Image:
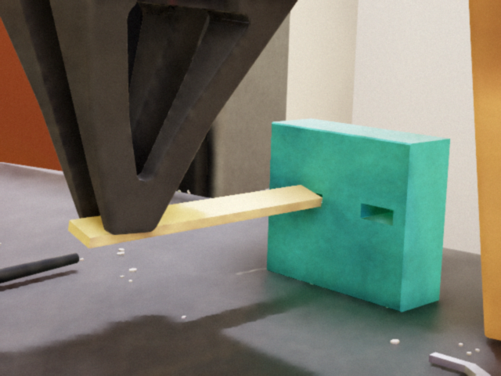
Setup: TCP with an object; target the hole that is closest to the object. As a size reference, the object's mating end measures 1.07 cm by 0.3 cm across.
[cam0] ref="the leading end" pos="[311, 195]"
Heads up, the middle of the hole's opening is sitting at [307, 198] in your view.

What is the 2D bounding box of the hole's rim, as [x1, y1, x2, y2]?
[293, 188, 322, 209]
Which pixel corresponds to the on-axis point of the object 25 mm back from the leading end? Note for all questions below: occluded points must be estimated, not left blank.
[254, 204]
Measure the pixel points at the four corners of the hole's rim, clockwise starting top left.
[294, 188], [322, 194], [321, 209], [293, 202]
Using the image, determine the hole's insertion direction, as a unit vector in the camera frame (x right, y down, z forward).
[0.72, -0.11, 0.68]
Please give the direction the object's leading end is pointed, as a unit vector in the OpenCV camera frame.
[0.73, -0.11, 0.67]
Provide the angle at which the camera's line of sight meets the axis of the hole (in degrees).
44
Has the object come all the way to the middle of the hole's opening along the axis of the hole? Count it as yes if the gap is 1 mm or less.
Yes
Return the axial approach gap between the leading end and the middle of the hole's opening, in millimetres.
0.6
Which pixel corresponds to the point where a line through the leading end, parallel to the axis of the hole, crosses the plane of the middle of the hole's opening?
[312, 195]
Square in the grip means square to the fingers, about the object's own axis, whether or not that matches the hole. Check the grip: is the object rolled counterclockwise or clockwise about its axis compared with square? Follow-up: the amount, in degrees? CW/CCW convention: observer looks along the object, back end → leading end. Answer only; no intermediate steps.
11° clockwise
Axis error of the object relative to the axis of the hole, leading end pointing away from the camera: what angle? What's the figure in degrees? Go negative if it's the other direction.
-1
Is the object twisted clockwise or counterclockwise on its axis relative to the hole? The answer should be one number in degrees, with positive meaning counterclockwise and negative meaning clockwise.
-14
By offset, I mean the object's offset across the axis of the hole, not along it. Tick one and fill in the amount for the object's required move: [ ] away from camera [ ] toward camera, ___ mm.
Away from camera, 2.4 mm
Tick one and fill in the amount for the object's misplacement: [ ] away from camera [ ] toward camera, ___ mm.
Toward camera, 2.4 mm
